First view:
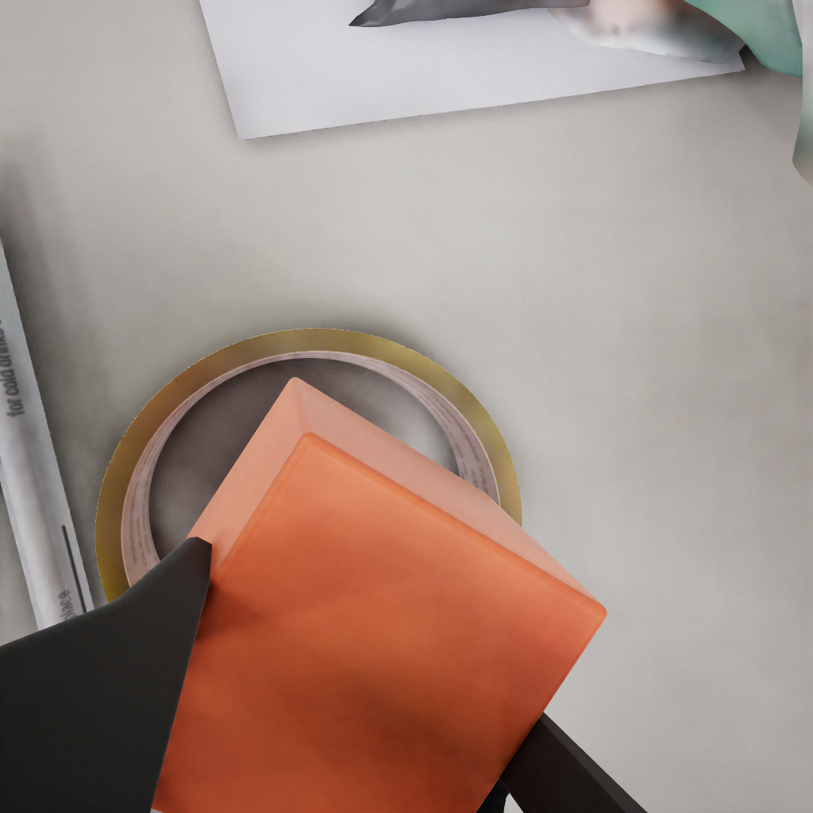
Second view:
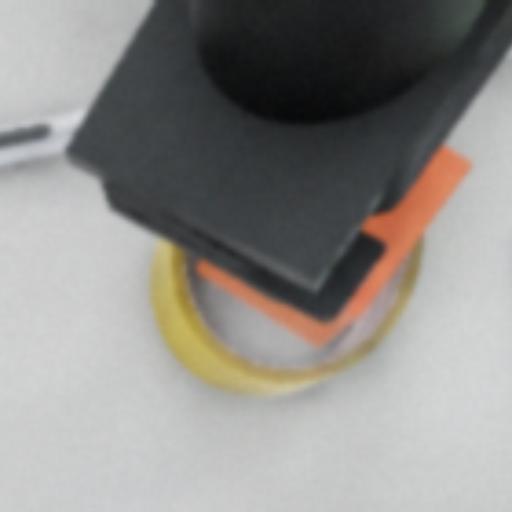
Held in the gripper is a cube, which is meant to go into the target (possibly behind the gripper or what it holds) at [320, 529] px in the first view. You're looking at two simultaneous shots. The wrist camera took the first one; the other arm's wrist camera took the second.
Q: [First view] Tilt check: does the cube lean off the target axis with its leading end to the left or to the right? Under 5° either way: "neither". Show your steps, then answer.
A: Leading end at (327, 542)
30 mm back along its center line: (342, 617)
If it were straight, that would be at (338, 591)
The difference has a component of 3.5 px to the right
At about 6.57 px/mm, that's 3.5 / 6.57 = 0.5 mm
Its back end leans asin(0.5 / 30) = 1° that way, so its leading end points to the left
So: neither
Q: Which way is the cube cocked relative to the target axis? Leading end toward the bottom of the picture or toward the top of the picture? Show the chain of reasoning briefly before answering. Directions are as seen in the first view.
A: Leading end at (327, 542)
30 mm back along its center line: (342, 617)
If it were straight, that would be at (338, 591)
The difference has a component of 27.1 px toward the bottom of the picture
At about 6.45 px/mm, that's 27.1 / 6.45 = 4.2 mm
Its back end leans asin(4.2 / 30) = 8° that way, so its leading end points toward the top of the picture
So: up
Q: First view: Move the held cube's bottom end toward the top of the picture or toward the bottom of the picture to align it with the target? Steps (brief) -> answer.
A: Leading end at (327, 542), target at (320, 529)
Gap along the axis ≈ 6.4 mm
Pushed straight in, it lands at (325, 535)
Its miss has a component of 6.1 px toward the bottom of the picture
Scale that way ≈ 4.79 px/mm
Offset = 6.1 / 4.79 = 1.3 mm
So: up
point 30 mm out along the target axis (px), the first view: (329, 571)
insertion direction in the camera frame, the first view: [-0.18, -0.04, 0.98]
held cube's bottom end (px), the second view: (302, 246)
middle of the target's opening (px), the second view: (299, 249)
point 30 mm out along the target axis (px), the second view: (336, 217)
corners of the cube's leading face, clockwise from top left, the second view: (285, 136), (414, 219), (318, 352), (194, 272)
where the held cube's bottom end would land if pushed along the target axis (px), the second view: (295, 252)
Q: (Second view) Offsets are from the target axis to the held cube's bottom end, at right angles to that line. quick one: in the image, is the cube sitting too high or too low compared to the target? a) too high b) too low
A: b
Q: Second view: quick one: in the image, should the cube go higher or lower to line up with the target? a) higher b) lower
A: a
